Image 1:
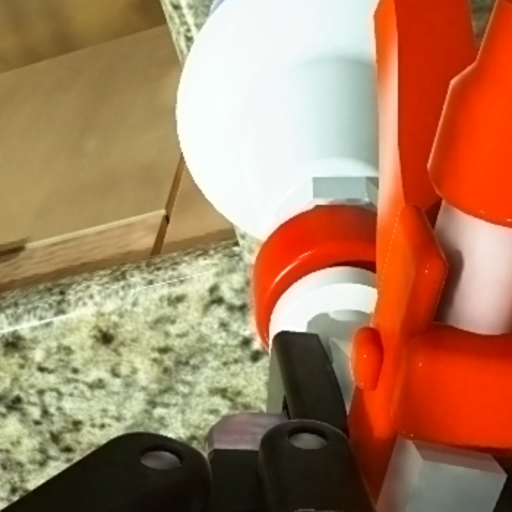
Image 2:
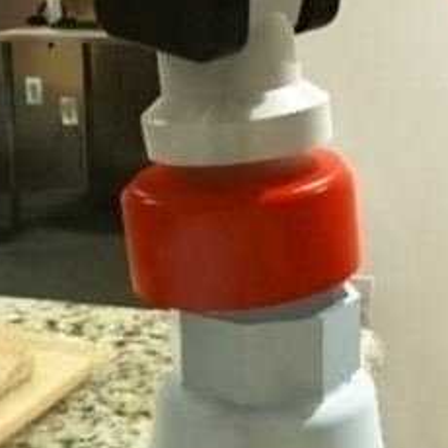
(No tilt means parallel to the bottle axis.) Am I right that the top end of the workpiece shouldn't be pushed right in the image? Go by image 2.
No

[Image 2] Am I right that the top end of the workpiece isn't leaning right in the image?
Yes

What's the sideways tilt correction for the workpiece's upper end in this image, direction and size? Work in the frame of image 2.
Right, 6°

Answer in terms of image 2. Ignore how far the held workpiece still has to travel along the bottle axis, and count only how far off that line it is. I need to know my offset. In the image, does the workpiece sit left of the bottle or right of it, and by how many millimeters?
Left of it, 2.3 mm

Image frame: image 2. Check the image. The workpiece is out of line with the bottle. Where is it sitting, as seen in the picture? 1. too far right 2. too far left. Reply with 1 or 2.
2

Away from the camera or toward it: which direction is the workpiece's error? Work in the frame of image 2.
Away from the camera.

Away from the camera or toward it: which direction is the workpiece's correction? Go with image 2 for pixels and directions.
Toward the camera.
